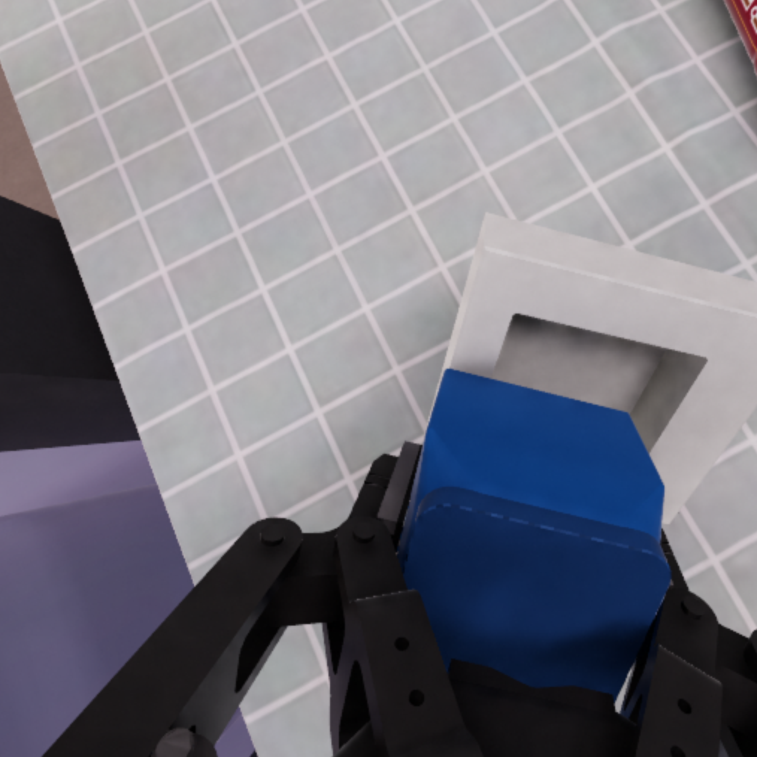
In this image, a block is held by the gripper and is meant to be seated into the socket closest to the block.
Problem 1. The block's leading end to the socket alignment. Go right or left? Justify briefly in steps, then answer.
Leading end at [513, 469], socket at [577, 411]
Gap along the axis ≈ 11.3 mm
Pushed straight in, it lands at [512, 444]
Its miss has a component of 68.3 px left
Scale that way ≈ 2.86 px/mm
Offset = 68.3 / 2.86 = 23.9 mm
Final answer: right
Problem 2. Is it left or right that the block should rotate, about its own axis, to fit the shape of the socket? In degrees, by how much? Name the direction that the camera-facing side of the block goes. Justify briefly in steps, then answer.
Across its leading end, its midline runs from [425, 448] to [600, 490]
Matched to the socket, that would run from [425, 446] to [600, 492]
So it's rolled about 1° left
Final answer: right, 1°
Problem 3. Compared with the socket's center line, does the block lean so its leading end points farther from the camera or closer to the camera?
farther
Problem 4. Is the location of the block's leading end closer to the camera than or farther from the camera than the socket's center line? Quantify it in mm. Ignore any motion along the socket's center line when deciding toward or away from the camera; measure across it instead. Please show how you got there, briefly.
Leading end at [513, 469], socket at [577, 411]
Gap along the axis ≈ 11.3 mm
Pushed straight in, it lands at [512, 444]
Its miss has a component of 27.3 px farther from the camera
Scale that way ≈ 2.07 px/mm
Offset = 27.3 / 2.07 = 13.2 mm
Final answer: farther, 13.2 mm
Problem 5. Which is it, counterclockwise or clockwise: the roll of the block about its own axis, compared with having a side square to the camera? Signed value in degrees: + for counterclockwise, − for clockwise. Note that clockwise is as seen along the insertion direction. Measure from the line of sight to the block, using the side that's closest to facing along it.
-16
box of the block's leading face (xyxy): [407, 366, 630, 560]
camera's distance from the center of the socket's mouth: 17.4 cm
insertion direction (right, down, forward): [0.02, -0.53, 0.85]
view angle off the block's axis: 34°
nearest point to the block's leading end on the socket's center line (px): [582, 435]
